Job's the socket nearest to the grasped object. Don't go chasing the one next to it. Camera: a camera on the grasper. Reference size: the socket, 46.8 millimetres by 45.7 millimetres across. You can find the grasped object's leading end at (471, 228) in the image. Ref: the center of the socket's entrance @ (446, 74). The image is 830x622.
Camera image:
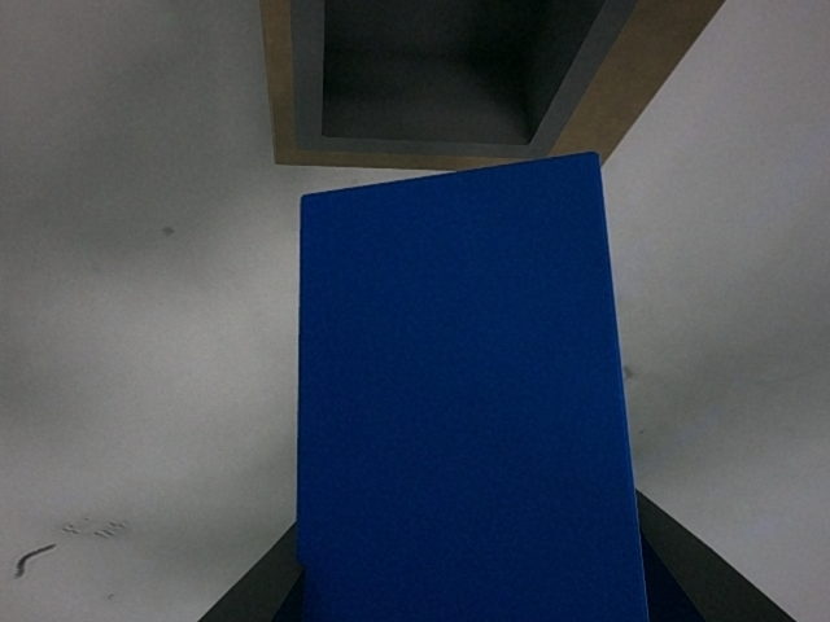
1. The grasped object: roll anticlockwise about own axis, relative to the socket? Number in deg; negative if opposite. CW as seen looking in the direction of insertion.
23
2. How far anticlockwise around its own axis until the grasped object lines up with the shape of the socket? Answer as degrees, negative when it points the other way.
-23
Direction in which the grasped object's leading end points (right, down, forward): [-0.03, -0.96, 0.26]
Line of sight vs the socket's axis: 54°
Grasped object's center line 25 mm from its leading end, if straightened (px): (480, 367)
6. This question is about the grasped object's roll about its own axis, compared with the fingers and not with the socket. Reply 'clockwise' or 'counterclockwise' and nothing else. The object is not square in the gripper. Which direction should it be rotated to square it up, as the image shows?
clockwise
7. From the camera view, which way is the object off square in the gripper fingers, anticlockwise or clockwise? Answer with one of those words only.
anticlockwise
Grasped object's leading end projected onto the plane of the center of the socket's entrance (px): (461, 74)
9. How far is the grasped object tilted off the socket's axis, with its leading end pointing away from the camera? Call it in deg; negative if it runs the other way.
-3
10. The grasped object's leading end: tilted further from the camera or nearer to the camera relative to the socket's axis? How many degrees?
3° nearer
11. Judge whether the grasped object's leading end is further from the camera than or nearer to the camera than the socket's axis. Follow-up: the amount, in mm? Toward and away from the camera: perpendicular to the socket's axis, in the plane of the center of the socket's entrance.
0.5 mm further
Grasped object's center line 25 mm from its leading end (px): (478, 369)
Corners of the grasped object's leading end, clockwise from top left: (297, 194), (599, 148), (606, 254), (388, 279)
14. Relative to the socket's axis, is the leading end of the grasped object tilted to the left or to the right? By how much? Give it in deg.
1° right
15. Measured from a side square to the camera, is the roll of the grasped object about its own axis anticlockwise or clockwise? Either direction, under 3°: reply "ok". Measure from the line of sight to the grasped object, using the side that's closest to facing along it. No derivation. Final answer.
Anticlockwise
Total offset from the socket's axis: 2.8 mm
